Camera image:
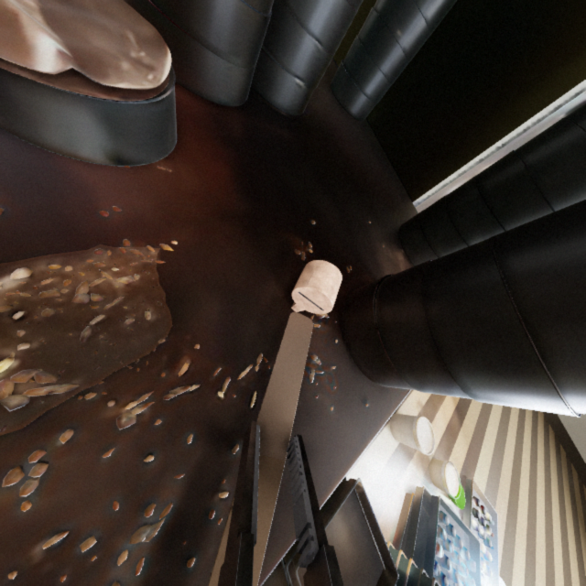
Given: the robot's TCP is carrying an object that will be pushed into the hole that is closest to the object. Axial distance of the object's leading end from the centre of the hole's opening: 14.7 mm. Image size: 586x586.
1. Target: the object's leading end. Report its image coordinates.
(303, 315)
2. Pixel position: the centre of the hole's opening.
(311, 301)
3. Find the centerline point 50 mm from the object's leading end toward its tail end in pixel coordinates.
(290, 363)
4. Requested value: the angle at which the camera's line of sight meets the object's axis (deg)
63°
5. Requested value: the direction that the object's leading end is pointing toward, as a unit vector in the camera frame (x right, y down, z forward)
[0.25, -0.80, 0.54]
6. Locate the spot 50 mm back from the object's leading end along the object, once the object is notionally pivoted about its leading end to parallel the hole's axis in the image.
(283, 360)
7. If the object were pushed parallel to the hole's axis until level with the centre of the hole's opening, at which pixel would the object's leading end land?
(307, 304)
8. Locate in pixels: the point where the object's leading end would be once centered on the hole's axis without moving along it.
(306, 312)
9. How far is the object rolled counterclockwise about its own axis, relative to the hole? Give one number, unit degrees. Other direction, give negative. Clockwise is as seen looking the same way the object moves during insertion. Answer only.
5
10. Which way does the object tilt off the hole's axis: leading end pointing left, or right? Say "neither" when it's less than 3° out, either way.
Left
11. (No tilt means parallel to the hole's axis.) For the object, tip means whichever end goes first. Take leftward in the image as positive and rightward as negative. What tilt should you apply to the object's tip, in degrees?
-8°
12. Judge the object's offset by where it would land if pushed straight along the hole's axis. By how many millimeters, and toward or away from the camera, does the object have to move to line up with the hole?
7.9 mm toward the camera.
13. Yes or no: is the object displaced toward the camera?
No
